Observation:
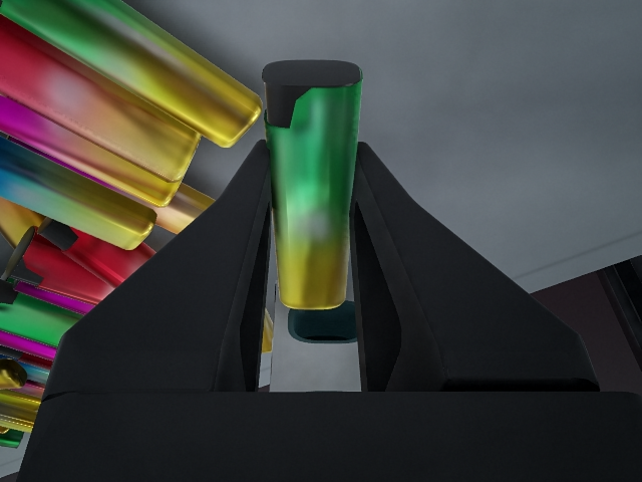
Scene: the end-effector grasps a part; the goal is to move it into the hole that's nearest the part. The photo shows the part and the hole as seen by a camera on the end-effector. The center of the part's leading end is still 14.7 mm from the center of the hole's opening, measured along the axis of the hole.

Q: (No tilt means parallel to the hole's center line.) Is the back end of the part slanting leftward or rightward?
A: It slants leftward.

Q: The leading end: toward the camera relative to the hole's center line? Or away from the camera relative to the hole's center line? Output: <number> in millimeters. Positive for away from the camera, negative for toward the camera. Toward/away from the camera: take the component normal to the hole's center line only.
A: 2

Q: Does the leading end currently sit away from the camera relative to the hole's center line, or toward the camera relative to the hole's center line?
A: Away

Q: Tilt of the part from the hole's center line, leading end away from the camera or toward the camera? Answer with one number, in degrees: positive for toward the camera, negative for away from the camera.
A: 12

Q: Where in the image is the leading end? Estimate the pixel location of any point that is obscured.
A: (312, 298)

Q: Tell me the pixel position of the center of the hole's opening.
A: (328, 321)

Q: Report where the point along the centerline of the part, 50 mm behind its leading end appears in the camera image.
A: (312, 182)

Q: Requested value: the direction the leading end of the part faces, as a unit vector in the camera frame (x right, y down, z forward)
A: [-0.01, 0.66, 0.75]

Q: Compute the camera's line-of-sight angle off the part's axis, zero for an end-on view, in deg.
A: 35°

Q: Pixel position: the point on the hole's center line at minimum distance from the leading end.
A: (330, 305)

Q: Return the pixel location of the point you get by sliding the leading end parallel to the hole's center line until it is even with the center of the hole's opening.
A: (312, 314)

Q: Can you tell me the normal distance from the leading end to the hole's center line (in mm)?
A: 6 mm
